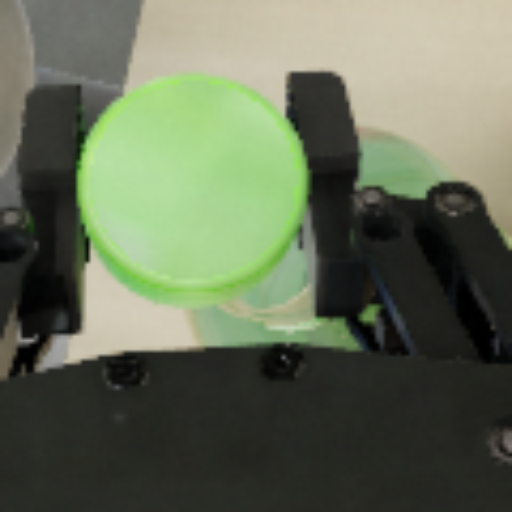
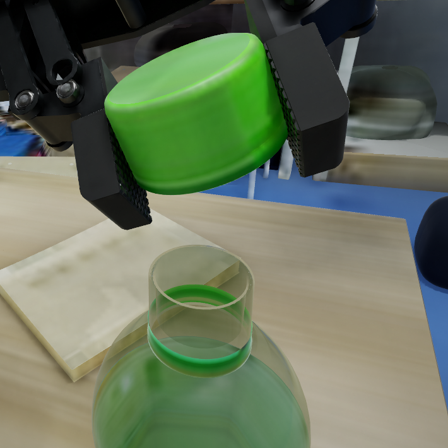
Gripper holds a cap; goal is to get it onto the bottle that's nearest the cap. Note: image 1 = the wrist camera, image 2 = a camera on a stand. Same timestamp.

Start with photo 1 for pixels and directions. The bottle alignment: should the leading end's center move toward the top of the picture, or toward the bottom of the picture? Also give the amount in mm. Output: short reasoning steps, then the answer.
Leading end at [190, 203], bottle at [260, 245]
Gap along the axis ≈ 33.8 mm
Pushed straight on, it lands at [262, 235]
Its miss has a component of 9.9 px toward the top of the picture
Scale that way ≈ 5.97 px/mm
Offset = 9.9 / 5.97 = 1.7 mm
Answer: down, 1.7 mm
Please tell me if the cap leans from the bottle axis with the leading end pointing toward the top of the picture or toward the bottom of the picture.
down
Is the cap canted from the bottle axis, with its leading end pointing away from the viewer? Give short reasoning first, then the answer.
Leading end at [190, 203]
10 mm back along its center line: [190, 189]
If it were straight, that would be at [164, 191]
The difference has a component of 20.7 px toward the viewer
At about 6.92 px/mm, that's 20.7 / 6.92 = 3.0 mm
Its tail end leans asin(3.0 / 10) = 17° that way, so its leading end points away from the viewer
Answer: yes
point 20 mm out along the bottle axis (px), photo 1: [220, 228]
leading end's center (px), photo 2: [206, 151]
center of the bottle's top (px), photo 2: [200, 275]
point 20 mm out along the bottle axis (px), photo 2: [204, 205]
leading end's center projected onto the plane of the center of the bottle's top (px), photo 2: [198, 279]
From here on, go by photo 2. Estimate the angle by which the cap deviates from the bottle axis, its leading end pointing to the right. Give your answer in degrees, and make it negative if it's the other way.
20
